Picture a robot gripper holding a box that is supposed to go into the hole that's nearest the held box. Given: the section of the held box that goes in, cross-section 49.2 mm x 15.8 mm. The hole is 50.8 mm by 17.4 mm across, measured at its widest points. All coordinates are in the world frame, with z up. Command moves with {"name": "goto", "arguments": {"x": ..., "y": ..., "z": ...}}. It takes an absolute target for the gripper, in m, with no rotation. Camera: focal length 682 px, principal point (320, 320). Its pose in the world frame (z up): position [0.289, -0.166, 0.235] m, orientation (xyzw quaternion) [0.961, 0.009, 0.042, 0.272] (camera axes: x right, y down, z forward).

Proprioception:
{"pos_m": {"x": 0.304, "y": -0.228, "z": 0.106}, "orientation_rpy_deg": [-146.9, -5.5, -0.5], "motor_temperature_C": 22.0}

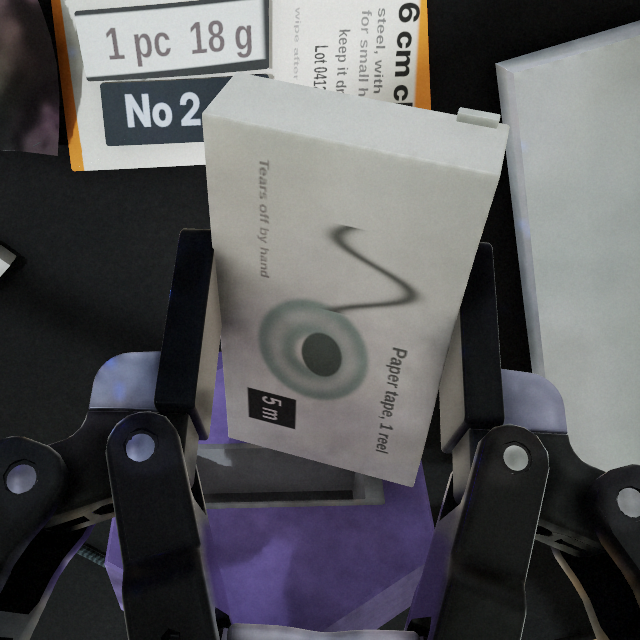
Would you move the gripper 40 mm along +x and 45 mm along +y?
{"name": "goto", "arguments": {"x": 0.344, "y": -0.183, "z": 0.106}}

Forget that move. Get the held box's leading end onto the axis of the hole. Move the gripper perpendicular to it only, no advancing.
{"name": "goto", "arguments": {"x": 0.290, "y": -0.228, "z": 0.104}}
